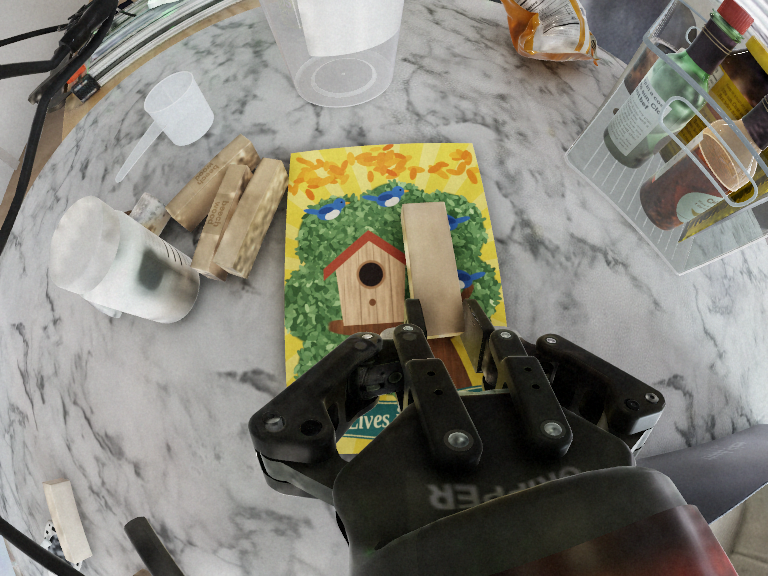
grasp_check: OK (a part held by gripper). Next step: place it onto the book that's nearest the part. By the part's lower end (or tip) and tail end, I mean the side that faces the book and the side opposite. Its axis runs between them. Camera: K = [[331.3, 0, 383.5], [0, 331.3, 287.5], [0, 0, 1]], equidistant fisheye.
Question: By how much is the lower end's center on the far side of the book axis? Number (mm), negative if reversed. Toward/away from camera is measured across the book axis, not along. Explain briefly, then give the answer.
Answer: Lower end at x=428, y=272, book at x=393, y=279
Gap along the axis ≈ 5.2 mm
Pushed straight on, it lands at x=427, y=275
Its miss has a component of 12.8 px further from the camera
Scale that way ≈ 1.66 px/mm
Offset = 12.8 / 1.66 = 7.7 mm
Final answer: 7.7
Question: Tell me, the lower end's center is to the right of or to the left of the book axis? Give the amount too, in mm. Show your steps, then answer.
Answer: Lower end at x=428, y=272, book at x=393, y=279
Gap along the axis ≈ 5.2 mm
Pushed straight on, it lands at x=427, y=275
Its miss has a component of 31.9 px to the right
Scale that way ≈ 1.73 px/mm
Offset = 31.9 / 1.73 = 18.4 mm
Final answer: 18.4 mm right
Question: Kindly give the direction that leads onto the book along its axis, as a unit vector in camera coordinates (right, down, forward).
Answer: [0.00, 0.25, 0.97]
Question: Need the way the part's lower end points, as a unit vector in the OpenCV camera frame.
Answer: [-0.02, 0.28, 0.96]
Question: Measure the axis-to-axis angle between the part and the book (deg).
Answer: 3
